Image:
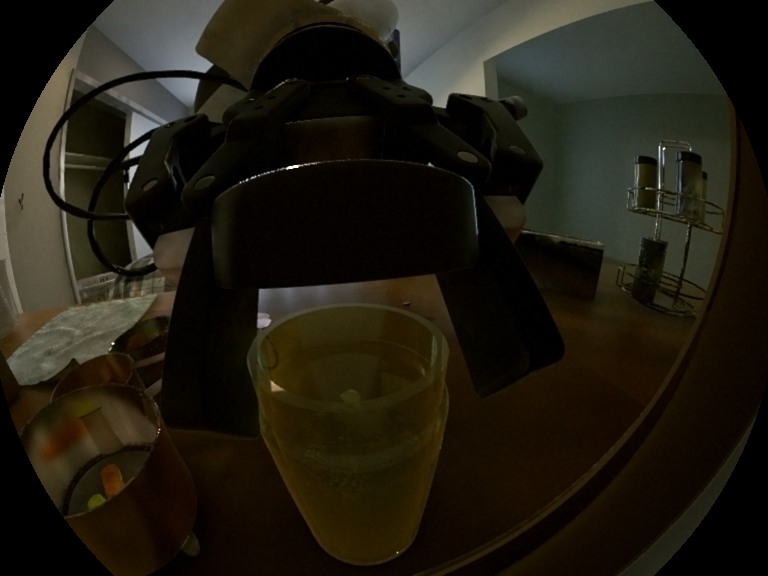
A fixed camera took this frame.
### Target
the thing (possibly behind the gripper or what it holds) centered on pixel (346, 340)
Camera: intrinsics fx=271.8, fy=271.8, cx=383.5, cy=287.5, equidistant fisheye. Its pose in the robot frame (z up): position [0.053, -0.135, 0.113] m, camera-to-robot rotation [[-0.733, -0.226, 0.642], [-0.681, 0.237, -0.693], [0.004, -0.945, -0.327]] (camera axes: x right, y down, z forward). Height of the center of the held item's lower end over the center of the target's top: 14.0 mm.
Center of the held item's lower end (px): (347, 269)
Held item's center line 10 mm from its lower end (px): (343, 212)
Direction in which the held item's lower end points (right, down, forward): [0.07, 0.99, 0.14]
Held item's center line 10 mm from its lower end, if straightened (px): (345, 211)
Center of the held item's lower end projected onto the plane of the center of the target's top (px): (350, 340)

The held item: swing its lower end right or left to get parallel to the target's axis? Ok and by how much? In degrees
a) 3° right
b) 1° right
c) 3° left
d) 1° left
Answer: c

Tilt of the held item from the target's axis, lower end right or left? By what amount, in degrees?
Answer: Right, 3°

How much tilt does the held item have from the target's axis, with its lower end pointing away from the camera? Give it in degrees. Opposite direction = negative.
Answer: -12

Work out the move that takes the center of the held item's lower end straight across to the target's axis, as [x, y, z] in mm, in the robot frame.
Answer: [0.3, 0.6, 0.0]

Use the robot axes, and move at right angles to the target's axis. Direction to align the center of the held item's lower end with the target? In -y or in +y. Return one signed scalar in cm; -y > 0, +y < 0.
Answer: -0.06

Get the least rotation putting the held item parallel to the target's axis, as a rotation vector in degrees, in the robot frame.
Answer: [-5, -11, 0]

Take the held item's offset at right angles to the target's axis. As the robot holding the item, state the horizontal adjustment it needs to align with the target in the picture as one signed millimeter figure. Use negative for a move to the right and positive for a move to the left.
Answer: +0.7 mm

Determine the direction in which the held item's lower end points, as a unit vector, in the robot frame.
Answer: [-0.19, 0.09, -0.98]
